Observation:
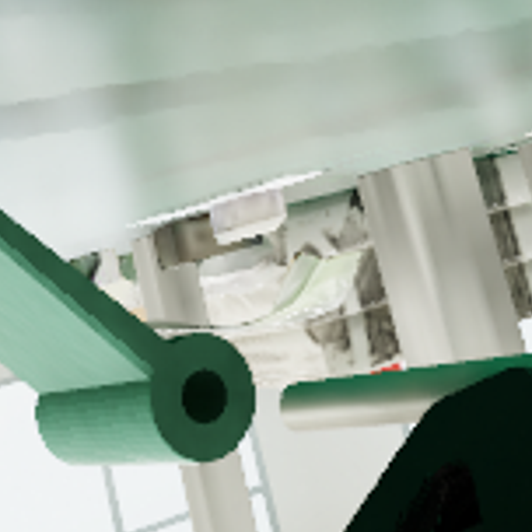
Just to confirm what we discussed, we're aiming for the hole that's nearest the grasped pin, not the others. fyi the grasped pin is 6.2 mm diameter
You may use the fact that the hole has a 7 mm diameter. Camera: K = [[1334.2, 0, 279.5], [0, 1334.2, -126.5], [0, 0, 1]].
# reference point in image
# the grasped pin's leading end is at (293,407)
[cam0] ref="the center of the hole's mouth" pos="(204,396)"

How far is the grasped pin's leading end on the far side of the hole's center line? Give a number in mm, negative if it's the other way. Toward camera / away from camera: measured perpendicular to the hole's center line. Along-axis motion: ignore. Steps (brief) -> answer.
Leading end at (293,407), hole at (204,396)
Gap along the axis ≈ 9.4 mm
Pushed straight in, it lands at (257,410)
Its miss has a component of 51.7 px further from the camera
Scale that way ≈ 6.45 px/mm
Offset = 51.7 / 6.45 = 8.0 mm
So: 8.0

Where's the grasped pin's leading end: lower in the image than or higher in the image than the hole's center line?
Lower

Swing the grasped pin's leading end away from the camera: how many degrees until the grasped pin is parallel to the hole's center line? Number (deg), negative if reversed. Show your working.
Leading end at (293,407)
20 mm back along its center line: (402,396)
If it were straight, that would be at (383,400)
The difference has a component of 20.5 px further from the camera
At about 6.75 px/mm, that's 20.5 / 6.75 = 3.0 mm
Its back end leans asin(3.0 / 20) = 9° that way, so its leading end points nearer to the camera
So: 9
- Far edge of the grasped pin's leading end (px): (311,406)
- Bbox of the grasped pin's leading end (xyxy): [276, 382, 311, 433]
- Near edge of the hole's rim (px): (181,398)
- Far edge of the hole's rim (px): (227,394)
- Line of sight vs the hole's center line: 29°
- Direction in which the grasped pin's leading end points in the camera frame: [-0.65, 0.34, 0.68]
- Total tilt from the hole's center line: 9°
